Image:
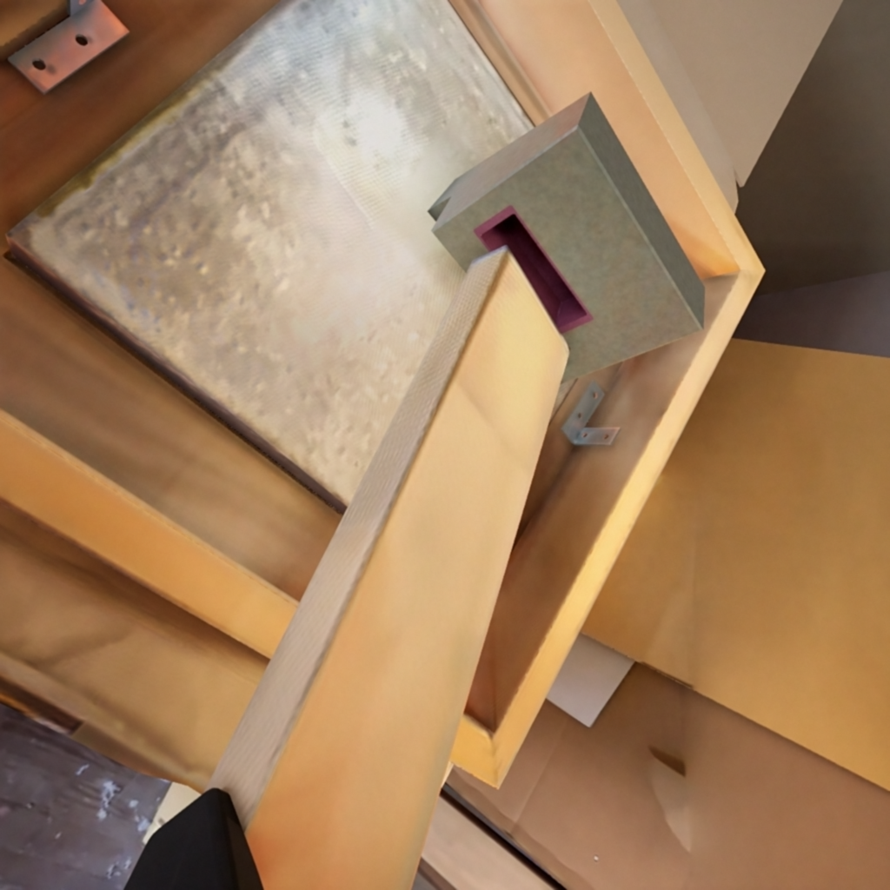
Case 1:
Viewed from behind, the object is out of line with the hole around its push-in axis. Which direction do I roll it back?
Counterclockwise
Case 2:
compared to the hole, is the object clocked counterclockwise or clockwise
clockwise
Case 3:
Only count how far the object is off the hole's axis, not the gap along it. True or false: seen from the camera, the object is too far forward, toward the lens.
False
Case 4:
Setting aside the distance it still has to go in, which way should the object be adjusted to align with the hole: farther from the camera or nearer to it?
Nearer
